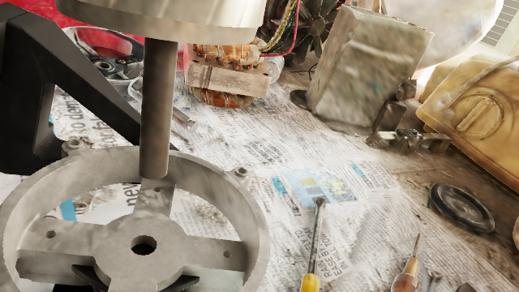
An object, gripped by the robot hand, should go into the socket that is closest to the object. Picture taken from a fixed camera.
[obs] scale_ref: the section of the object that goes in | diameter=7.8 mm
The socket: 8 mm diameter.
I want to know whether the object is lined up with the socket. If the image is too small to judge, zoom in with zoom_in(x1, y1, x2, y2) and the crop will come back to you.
zoom_in(0, 42, 250, 292)
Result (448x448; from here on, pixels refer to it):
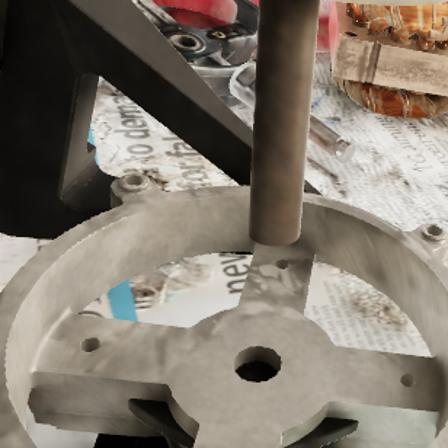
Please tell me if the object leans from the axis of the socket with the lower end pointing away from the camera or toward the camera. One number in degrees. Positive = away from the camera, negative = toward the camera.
-7
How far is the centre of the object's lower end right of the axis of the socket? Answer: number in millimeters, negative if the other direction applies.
0
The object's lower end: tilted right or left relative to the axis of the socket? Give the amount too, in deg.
4° right
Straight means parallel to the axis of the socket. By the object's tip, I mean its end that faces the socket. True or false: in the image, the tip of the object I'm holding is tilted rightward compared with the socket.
True
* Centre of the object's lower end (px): (274, 233)
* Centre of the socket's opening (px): (257, 363)
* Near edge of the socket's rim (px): (255, 382)
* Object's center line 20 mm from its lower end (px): (282, 113)
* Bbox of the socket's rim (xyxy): [234, 346, 280, 381]
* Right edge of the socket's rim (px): (281, 364)
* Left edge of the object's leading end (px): (248, 231)
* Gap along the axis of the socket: 30 mm
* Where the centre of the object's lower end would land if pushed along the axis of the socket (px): (255, 363)
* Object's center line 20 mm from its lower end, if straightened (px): (290, 122)
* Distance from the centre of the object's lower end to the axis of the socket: 0 mm
